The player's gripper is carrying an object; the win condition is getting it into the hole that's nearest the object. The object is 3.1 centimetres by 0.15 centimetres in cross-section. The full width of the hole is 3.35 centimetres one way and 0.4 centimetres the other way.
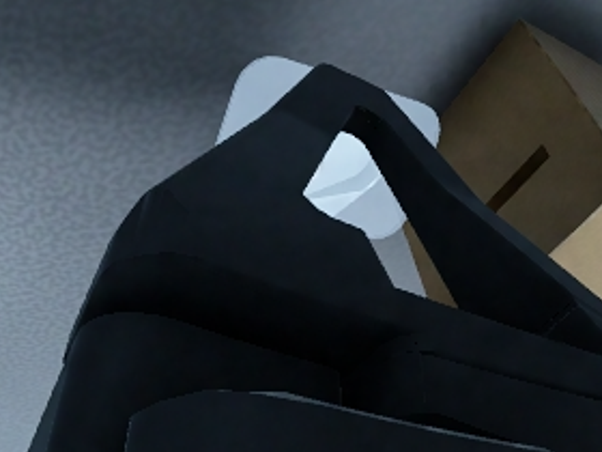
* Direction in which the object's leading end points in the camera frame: [0.88, 0.21, 0.43]
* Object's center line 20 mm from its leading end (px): (345, 158)
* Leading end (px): (421, 178)

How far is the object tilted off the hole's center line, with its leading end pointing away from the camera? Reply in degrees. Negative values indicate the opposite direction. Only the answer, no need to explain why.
0

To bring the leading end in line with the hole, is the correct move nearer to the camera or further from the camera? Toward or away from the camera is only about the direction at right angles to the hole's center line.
Nearer
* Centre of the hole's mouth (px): (497, 201)

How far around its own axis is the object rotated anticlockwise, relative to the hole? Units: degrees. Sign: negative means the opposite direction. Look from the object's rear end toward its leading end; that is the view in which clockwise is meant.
26

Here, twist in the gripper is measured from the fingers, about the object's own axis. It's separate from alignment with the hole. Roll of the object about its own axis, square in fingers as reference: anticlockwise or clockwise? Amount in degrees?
Anticlockwise, 27°
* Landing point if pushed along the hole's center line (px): (475, 194)
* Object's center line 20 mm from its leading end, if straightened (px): (345, 155)
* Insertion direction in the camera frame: [0.87, 0.24, 0.43]
